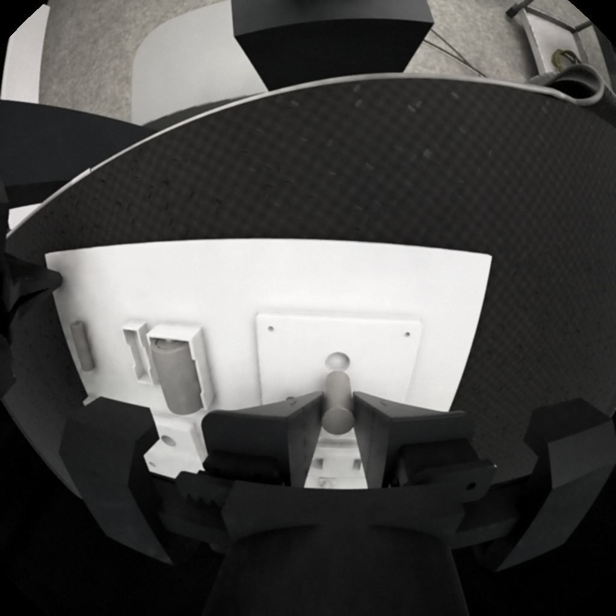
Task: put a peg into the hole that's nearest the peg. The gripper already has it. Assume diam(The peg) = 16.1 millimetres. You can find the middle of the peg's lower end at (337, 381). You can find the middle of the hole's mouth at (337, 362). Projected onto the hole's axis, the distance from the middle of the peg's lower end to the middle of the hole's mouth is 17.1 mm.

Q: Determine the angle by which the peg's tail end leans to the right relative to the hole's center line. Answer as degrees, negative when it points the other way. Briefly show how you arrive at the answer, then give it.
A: Leading end at (337, 381)
30 mm back along its center line: (337, 403)
If it were straight, that would be at (338, 414)
The difference has a component of 0.2 px to the left
At about 1.83 px/mm, that's 0.2 / 1.83 = 0.1 mm
Its tail end leans asin(0.1 / 30) = 0° that way
So: 0
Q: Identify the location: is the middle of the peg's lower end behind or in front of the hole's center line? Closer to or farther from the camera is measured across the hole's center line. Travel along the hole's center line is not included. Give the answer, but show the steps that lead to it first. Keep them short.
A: Leading end at (337, 381), hole at (337, 362)
Gap along the axis ≈ 17.1 mm
Pushed straight in, it lands at (337, 366)
Its miss has a component of 4.0 px away from the viewer
Scale that way ≈ 1.19 px/mm
Offset = 4.0 / 1.19 = 3.4 mm
So: Behind
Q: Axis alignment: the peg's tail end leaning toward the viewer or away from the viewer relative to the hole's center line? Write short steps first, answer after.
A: Leading end at (337, 381)
30 mm back along its center line: (337, 403)
If it were straight, that would be at (338, 414)
The difference has a component of 9.3 px toward the viewer
At about 1.31 px/mm, that's 9.3 / 1.31 = 7.1 mm
Its tail end leans asin(7.1 / 30) = 14° that way, so its leading end points away from the viewer
So: Toward
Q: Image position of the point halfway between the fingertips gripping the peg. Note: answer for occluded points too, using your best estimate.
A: (340, 397)
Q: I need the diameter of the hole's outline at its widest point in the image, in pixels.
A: 25 px
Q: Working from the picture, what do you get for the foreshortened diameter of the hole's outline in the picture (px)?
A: 21 px
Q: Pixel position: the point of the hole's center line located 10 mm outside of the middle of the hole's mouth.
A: (337, 371)
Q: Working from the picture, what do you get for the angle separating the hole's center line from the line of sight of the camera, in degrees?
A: 34°
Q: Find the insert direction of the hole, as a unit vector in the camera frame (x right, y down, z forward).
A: [0.07, -0.38, 0.92]
